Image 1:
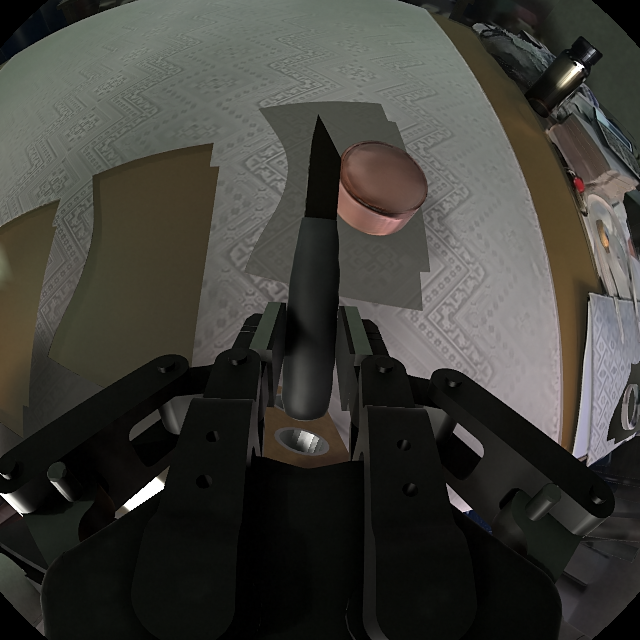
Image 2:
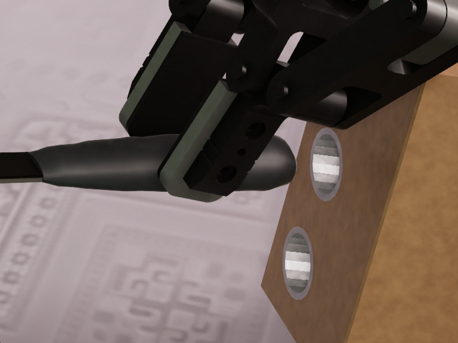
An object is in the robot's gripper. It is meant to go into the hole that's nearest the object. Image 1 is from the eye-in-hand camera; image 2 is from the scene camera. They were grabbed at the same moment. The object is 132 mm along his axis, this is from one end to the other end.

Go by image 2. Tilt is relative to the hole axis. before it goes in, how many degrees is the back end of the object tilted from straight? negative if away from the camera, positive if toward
+11°

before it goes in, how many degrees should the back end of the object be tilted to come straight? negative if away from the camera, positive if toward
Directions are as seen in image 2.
-11°

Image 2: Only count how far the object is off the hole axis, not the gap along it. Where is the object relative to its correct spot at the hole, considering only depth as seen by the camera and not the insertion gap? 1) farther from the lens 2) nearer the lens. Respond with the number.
2

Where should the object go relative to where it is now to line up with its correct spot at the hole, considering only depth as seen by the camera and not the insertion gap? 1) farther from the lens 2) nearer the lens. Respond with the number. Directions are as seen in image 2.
1

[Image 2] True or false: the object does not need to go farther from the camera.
False

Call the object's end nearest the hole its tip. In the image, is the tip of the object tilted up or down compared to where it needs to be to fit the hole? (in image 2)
up

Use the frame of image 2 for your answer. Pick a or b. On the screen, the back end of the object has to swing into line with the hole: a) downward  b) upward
b

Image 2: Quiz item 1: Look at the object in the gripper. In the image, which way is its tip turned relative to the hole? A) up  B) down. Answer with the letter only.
A
